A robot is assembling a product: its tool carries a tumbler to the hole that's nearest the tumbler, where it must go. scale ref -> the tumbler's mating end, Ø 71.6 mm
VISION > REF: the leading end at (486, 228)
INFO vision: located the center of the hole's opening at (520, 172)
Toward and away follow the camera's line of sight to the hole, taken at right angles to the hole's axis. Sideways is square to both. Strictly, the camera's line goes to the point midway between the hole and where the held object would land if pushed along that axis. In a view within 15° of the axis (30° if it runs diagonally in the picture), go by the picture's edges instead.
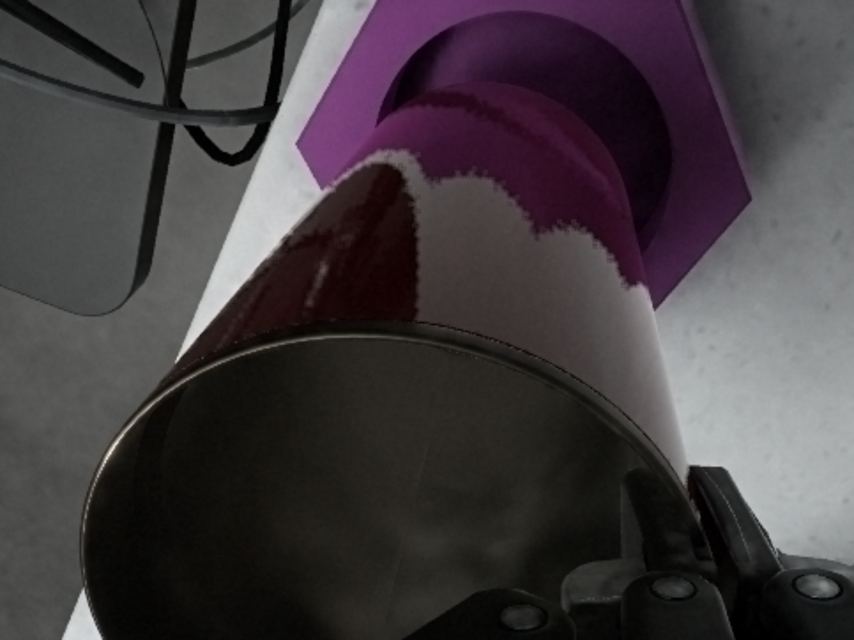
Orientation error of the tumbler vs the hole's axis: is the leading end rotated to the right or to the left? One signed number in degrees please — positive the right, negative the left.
-3
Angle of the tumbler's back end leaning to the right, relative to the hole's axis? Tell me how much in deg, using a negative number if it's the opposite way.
3
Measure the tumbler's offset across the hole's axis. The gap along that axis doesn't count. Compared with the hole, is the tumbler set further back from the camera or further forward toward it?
Further back
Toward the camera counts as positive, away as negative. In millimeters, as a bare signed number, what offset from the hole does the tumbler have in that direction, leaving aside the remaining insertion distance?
-11
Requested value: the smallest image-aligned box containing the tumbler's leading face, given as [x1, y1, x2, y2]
[344, 80, 629, 355]
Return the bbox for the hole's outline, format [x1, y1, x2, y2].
[372, 11, 671, 309]
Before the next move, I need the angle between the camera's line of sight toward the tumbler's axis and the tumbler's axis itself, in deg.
22°
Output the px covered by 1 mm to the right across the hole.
4.1
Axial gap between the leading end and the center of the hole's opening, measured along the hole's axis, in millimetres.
14 mm
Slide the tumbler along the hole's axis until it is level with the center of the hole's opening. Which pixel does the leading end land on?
(494, 208)
